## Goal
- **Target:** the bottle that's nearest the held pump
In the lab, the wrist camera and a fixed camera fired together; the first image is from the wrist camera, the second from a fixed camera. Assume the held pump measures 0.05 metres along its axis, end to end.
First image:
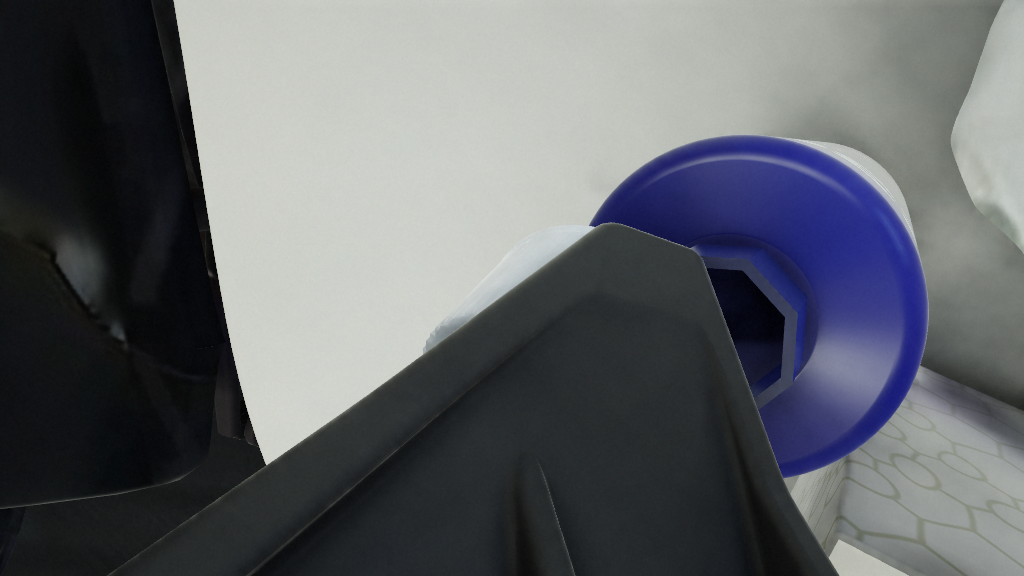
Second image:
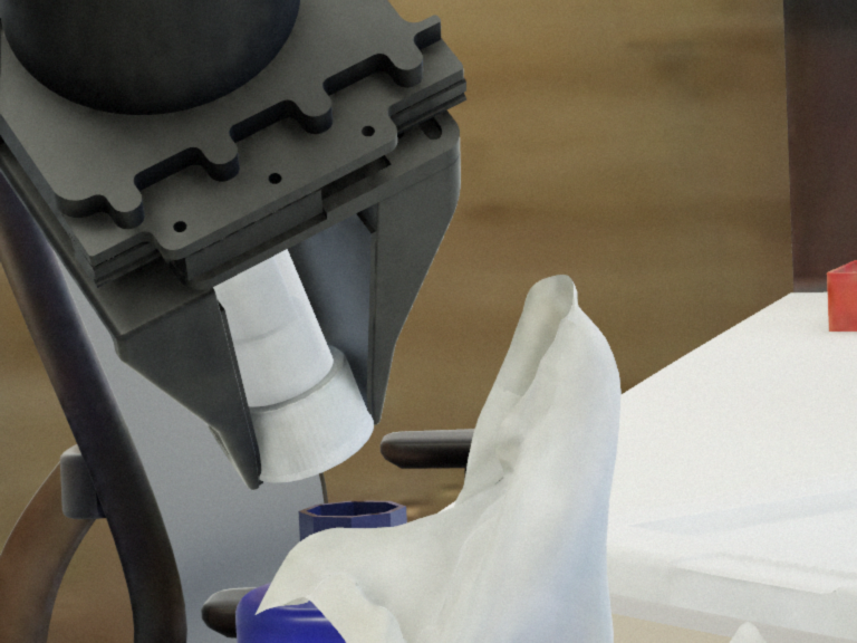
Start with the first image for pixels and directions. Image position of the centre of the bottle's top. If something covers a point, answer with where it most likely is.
(707, 340)
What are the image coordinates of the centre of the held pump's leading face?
(601, 332)
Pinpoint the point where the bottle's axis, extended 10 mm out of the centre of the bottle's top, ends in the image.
(690, 357)
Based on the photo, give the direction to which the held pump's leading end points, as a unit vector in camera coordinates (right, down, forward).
[0.50, -0.52, 0.69]
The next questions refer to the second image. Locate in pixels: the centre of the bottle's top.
(352, 508)
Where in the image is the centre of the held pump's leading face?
(311, 445)
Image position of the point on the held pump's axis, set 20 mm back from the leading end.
(277, 364)
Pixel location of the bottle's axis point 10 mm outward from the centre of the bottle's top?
(349, 460)
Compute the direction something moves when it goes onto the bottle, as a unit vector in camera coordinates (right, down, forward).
[0.05, 0.99, 0.10]
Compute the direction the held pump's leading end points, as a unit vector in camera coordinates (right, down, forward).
[0.33, 0.85, 0.41]
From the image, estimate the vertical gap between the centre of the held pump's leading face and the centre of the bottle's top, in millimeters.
13
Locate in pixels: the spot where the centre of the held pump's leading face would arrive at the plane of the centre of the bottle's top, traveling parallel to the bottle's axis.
(314, 506)
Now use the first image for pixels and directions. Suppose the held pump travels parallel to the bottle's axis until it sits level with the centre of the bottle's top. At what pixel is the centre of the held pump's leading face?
(631, 313)
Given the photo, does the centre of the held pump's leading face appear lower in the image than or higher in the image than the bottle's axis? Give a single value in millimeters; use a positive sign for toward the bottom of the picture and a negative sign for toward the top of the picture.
-3
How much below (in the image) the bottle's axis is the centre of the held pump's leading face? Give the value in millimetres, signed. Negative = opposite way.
-3
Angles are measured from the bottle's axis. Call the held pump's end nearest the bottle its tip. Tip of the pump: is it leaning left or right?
Right.
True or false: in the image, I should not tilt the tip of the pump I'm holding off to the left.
False
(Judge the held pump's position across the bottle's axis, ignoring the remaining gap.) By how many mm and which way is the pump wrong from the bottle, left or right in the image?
10 mm left
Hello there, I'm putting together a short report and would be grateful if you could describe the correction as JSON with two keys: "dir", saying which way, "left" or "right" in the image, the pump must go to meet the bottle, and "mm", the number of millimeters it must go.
{"dir": "right", "mm": 10}
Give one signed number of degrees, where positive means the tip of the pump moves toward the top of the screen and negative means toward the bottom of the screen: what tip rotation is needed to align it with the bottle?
-24
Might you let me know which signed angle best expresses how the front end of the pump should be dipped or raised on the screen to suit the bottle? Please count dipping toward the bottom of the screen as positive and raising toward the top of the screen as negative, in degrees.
+24°
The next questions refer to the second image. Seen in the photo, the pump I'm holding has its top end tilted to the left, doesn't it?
Yes
